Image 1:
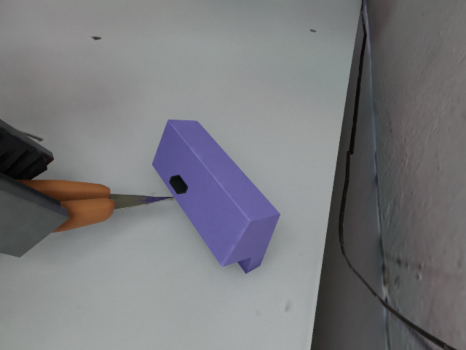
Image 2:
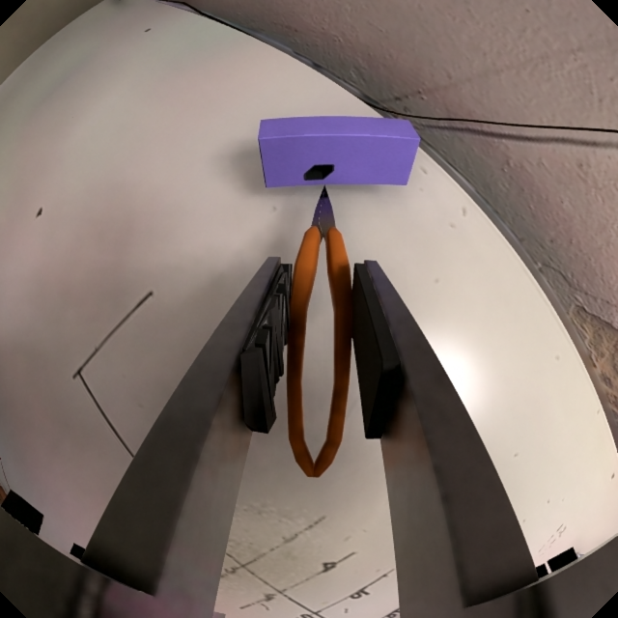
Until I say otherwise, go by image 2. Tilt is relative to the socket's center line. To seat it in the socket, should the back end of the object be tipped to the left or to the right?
right
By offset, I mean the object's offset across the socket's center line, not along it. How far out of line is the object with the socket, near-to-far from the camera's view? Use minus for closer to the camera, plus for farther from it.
+6 mm
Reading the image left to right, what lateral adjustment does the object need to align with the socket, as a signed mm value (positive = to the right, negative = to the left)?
-1 mm
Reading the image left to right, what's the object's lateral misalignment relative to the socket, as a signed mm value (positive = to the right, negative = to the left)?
+1 mm
